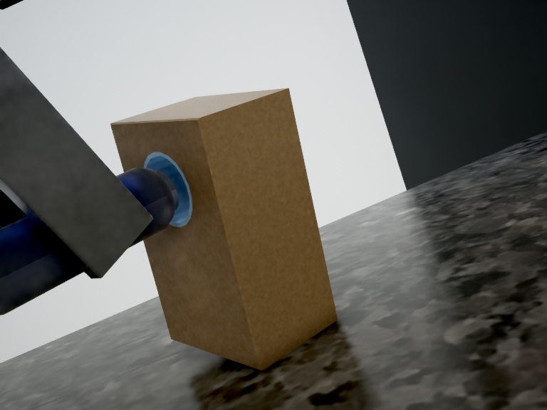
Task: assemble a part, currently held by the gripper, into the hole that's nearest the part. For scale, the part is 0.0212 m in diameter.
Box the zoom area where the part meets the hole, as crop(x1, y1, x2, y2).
crop(20, 60, 300, 340)
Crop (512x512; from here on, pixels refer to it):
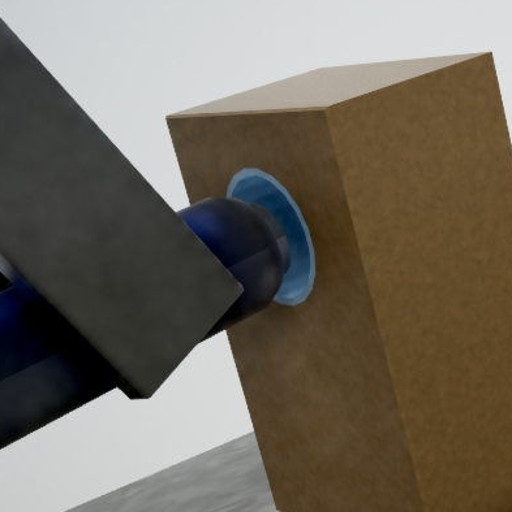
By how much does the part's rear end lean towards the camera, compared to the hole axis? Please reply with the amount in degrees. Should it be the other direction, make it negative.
-1.4
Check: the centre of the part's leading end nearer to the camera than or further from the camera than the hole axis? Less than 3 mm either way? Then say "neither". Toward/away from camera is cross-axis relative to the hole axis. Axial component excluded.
neither
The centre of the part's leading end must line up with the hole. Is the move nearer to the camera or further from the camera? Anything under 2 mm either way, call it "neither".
neither
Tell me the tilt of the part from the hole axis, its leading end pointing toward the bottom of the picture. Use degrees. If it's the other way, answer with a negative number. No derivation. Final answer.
-3.8
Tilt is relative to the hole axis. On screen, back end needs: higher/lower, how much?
Higher, 3.8°
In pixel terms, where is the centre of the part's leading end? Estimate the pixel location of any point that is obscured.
(265, 239)
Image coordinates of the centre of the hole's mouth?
(269, 237)
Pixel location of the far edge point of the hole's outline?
(238, 249)
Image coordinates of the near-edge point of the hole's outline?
(301, 224)
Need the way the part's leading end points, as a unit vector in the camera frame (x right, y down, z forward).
[0.70, -0.40, 0.60]
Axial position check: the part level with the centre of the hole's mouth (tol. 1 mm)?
yes
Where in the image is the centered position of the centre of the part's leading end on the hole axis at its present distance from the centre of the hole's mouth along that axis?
(266, 238)
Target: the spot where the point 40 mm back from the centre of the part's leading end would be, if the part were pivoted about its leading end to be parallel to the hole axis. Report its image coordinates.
(58, 322)
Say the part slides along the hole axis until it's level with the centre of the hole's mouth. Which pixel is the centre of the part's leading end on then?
(267, 238)
